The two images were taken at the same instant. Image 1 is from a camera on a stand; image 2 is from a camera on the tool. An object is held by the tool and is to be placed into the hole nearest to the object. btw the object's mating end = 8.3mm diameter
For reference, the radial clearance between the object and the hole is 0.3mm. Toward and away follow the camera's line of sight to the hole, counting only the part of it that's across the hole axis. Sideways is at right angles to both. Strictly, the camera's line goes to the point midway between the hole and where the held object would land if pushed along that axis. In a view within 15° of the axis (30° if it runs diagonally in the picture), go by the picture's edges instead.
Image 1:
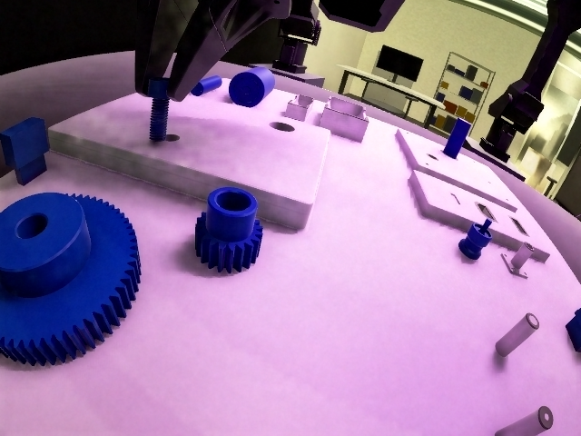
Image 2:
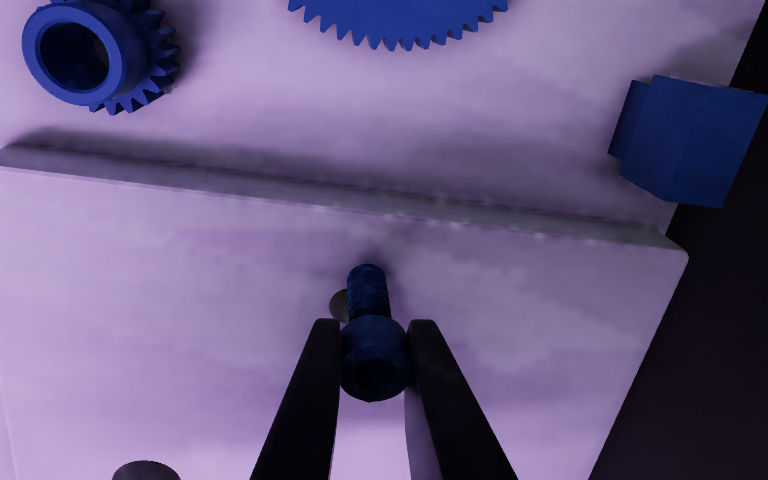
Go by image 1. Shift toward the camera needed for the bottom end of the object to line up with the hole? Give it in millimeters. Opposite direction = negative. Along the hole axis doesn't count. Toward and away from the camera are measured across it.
-5.7
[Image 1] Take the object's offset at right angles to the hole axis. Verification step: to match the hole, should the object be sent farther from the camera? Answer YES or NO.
YES
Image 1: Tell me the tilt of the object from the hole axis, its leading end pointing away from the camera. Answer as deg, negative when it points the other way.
-4
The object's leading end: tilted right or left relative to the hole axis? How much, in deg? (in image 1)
Left, 2 deg
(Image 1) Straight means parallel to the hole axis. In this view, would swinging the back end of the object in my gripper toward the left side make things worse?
No
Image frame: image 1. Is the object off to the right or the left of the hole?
It's off to the left.
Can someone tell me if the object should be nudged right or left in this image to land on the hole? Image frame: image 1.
It should be nudged right.
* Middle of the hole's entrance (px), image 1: (170, 137)
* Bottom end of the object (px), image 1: (157, 138)
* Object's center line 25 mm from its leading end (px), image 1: (162, 86)
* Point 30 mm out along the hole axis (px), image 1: (175, 77)
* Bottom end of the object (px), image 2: (366, 278)
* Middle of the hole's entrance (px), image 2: (350, 306)
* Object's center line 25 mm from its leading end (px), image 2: (372, 360)
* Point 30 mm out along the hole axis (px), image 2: (355, 402)
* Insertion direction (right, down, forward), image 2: [-0.09, -0.42, 0.90]
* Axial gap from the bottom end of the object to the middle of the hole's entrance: 1.7 mm
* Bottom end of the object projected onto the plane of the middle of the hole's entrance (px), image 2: (365, 274)
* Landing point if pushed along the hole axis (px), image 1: (157, 142)
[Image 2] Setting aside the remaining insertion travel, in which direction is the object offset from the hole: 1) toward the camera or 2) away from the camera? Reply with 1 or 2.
1
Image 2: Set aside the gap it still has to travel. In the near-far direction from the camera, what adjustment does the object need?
Move it farther from the camera.
